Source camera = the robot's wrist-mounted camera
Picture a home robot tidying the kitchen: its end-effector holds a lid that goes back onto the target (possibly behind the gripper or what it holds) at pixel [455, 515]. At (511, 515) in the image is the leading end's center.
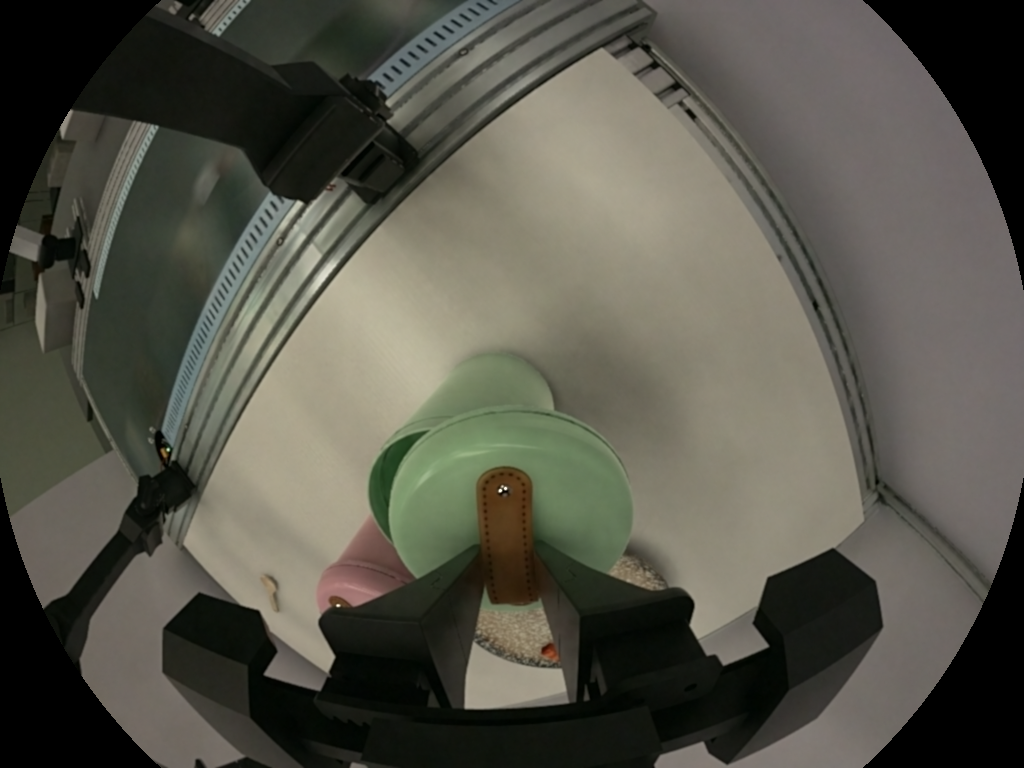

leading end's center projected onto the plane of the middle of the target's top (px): (514, 498)
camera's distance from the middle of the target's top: 19.5 cm
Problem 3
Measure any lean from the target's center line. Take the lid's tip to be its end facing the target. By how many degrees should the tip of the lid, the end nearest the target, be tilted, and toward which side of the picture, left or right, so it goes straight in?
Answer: 8° to the right
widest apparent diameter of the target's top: 193 px
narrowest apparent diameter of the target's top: 146 px
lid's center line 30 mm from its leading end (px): (514, 561)
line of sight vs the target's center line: 41°
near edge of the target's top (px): (474, 430)
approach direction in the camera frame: [0.09, -0.30, 0.95]
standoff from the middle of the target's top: 14 mm
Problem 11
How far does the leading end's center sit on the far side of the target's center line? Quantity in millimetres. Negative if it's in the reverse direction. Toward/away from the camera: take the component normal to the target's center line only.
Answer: -21
